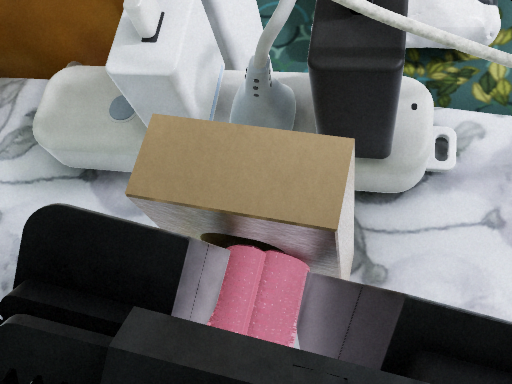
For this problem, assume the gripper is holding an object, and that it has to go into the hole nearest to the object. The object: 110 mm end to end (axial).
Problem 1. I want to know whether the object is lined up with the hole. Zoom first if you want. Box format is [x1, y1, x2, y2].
[130, 124, 390, 384]
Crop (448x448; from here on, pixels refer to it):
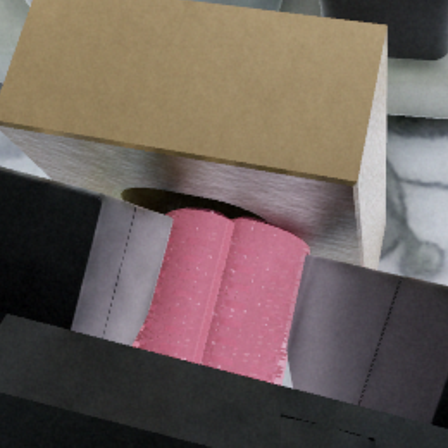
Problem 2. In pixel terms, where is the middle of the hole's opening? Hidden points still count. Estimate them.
[197, 215]
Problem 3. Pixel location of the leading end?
[238, 230]
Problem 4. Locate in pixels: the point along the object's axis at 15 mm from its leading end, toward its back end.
[219, 309]
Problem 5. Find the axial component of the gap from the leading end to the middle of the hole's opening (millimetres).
1
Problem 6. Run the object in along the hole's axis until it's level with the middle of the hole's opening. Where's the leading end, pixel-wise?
[239, 227]
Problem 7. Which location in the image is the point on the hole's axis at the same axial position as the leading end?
[196, 217]
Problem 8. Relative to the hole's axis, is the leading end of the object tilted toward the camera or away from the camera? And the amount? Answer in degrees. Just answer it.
1° away
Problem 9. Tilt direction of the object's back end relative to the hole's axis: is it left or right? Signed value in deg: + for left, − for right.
1
